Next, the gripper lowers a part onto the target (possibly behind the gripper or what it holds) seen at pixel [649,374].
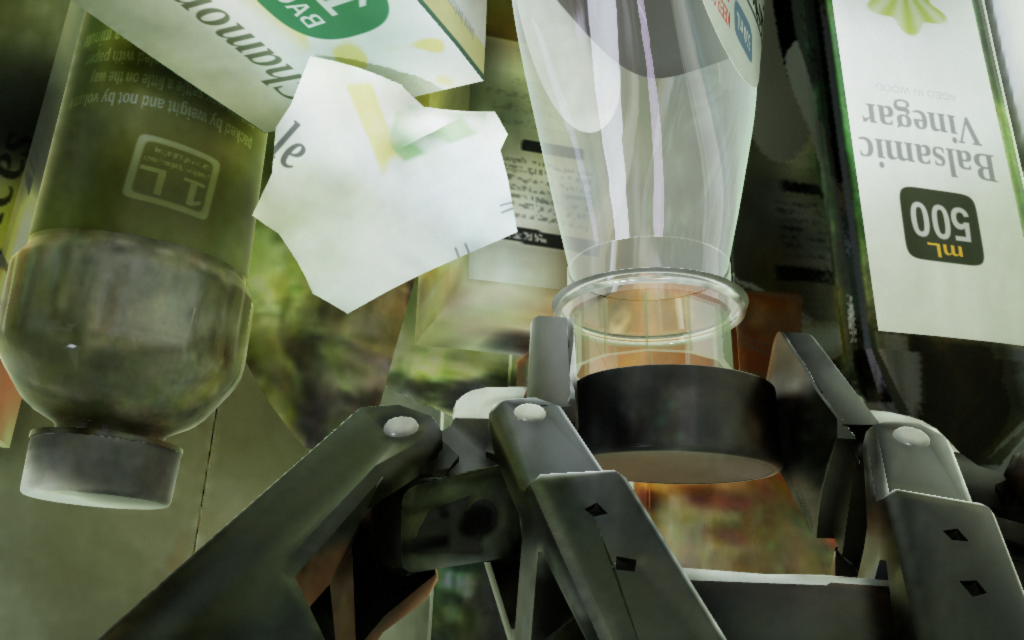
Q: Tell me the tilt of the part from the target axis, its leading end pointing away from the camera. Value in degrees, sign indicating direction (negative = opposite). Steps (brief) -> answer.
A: Leading end at [671, 389]
10 mm back along its center line: [672, 441]
If it were straight, that would be at [672, 441]
The difference has a component of 0.3 px away from the camera
At about 1.14 px/mm, that's 0.3 / 1.14 = 0.3 mm
Its back end leans asin(0.3 / 10) = 2° that way, so its leading end points toward the camera
Answer: -2

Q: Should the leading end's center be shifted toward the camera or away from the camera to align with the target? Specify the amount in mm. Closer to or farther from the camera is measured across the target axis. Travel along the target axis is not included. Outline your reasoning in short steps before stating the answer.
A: Leading end at [671, 389], target at [649, 374]
Gap along the axis ≈ 6.3 mm
Pushed straight on, it lands at [670, 358]
Its miss has a component of 15.8 px toward the camera
Scale that way ≈ 1.47 px/mm
Offset = 15.8 / 1.47 = 10.7 mm
Answer: Away, 10.7 mm

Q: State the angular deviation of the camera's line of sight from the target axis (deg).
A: 73 degrees

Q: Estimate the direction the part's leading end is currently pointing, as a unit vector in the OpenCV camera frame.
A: [0.04, -0.95, 0.31]
